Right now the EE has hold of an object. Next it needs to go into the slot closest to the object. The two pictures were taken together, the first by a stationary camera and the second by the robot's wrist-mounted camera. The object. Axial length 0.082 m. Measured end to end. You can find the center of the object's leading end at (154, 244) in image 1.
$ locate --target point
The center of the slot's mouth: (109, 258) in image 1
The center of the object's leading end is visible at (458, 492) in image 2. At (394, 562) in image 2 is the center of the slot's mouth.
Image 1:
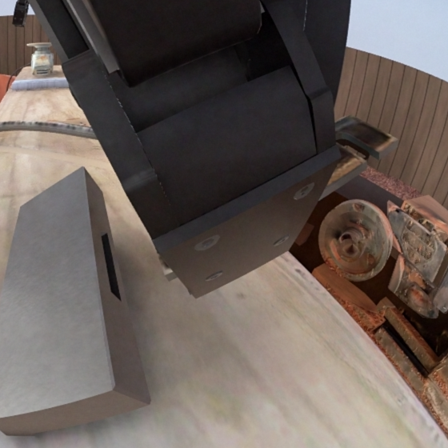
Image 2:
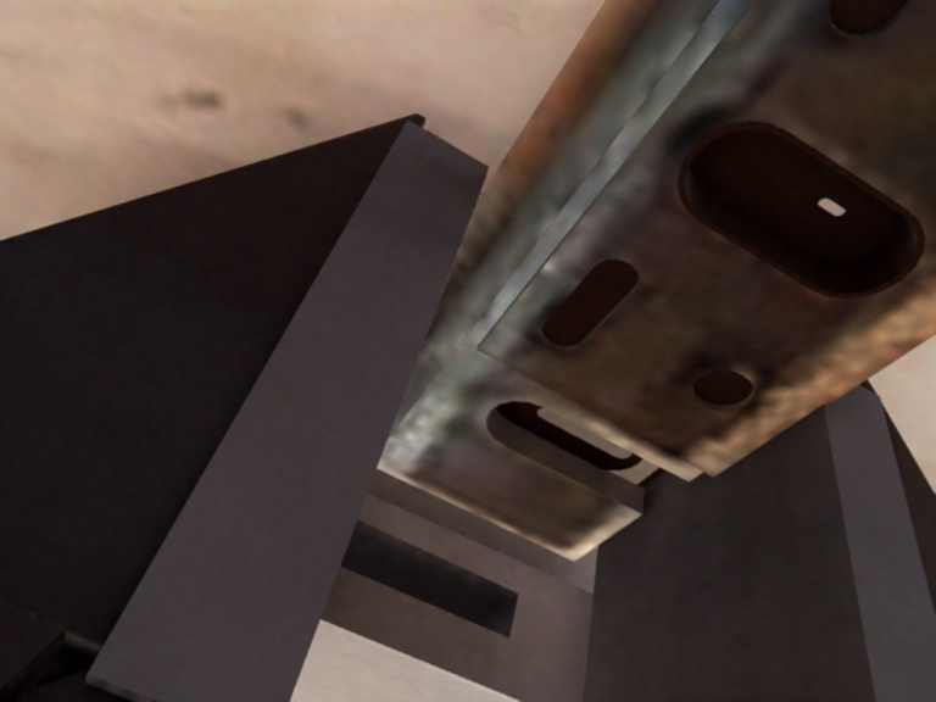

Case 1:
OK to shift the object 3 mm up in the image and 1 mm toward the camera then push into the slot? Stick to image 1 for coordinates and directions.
Not yet. Swing the object's back end 3° up in the image, pivoting on its leading end. Then make that move, and guide it straight in.
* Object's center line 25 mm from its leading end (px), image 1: (234, 203)
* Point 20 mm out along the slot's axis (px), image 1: (171, 223)
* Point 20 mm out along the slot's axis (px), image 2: (475, 482)
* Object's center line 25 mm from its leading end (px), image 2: (611, 340)
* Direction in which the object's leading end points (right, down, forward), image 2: [-0.45, 0.56, 0.70]
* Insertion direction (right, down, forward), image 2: [-0.42, 0.54, 0.73]
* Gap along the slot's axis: 13 mm
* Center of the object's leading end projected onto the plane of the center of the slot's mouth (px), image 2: (408, 542)
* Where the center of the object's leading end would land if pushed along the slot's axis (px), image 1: (114, 265)
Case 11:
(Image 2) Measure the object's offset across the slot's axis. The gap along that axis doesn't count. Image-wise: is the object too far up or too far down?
Too far up
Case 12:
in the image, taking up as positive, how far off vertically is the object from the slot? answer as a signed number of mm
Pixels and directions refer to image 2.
+2 mm
